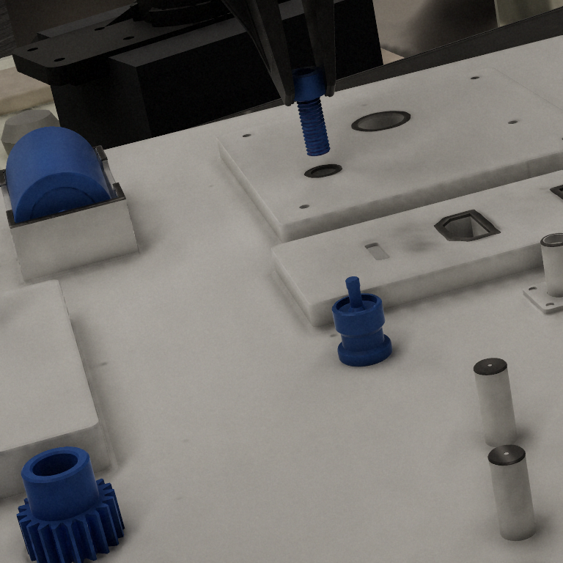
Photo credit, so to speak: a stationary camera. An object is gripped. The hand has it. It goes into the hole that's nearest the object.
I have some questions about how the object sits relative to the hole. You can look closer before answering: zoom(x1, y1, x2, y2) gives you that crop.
zoom(220, 30, 380, 190)
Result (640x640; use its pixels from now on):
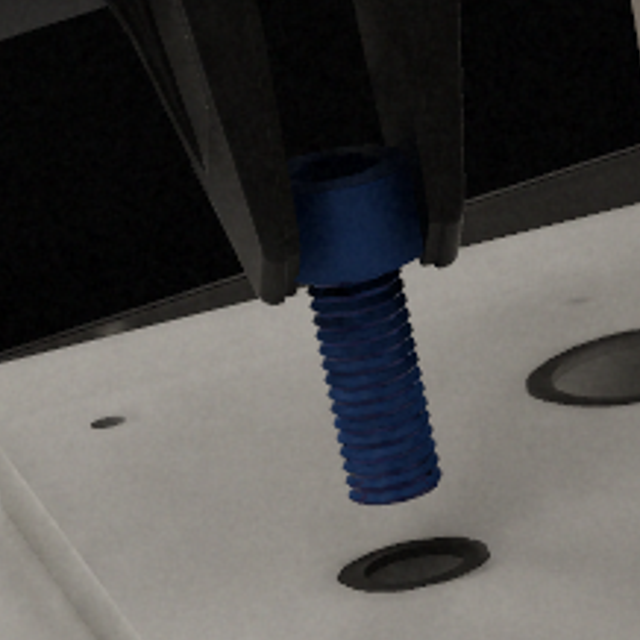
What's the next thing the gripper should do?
Move the object 1.7 mm toward the viewer. Then slide it straight in.
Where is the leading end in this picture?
[395, 489]
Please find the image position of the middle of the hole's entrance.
[414, 564]
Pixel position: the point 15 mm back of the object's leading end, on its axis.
[367, 321]
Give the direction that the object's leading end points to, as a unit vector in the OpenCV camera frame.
[0.17, 0.90, 0.40]
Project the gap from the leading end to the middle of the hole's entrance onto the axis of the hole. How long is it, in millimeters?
6.2 mm
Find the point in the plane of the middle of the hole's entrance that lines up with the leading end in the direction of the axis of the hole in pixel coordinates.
[408, 558]
